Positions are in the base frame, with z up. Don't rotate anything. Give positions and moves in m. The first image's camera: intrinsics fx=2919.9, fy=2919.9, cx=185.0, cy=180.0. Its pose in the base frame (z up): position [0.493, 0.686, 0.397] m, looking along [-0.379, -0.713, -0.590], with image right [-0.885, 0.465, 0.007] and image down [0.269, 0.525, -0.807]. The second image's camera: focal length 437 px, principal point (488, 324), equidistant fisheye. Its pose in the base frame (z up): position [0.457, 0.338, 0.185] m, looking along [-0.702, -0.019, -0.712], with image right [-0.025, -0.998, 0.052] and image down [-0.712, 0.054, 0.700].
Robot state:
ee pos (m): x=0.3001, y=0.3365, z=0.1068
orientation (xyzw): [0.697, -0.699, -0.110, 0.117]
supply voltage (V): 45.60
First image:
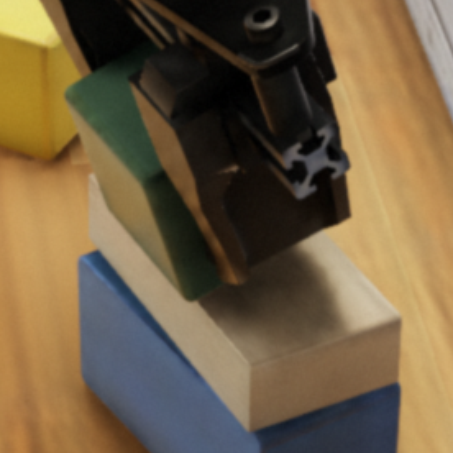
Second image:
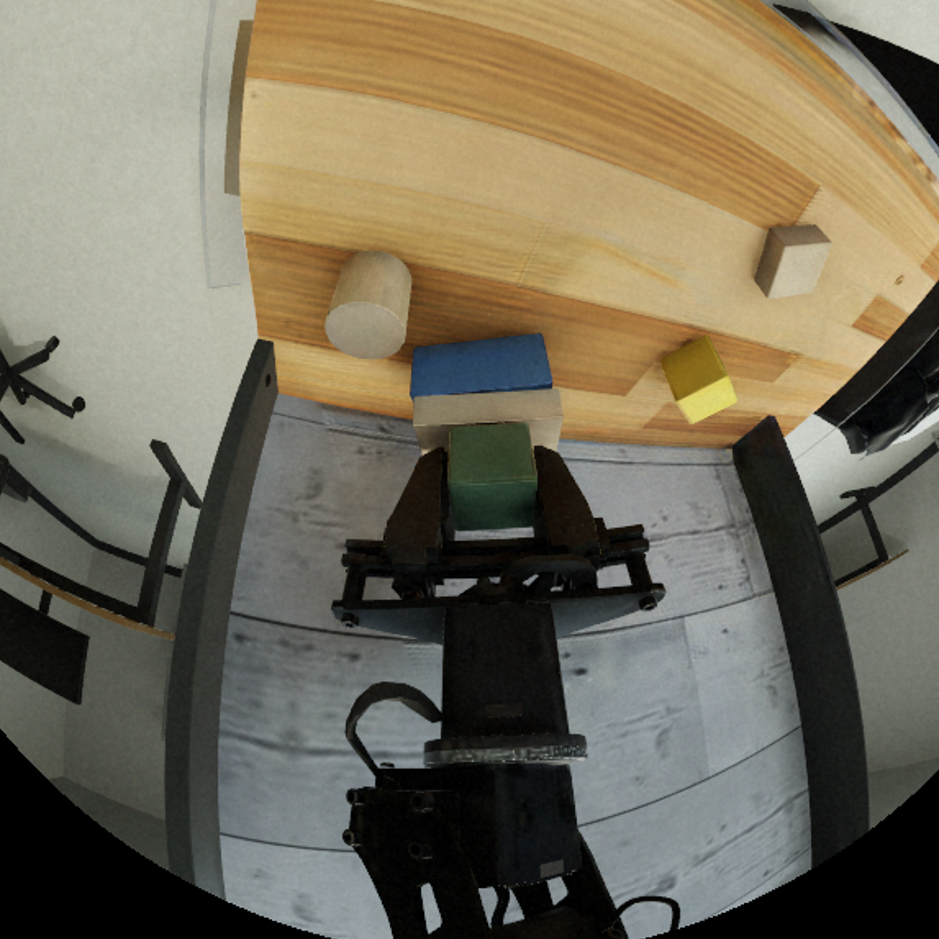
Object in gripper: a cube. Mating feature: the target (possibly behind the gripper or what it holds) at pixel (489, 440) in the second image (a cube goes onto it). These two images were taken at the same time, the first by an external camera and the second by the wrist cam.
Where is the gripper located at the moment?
x=0.3001, y=0.3365, z=0.1068
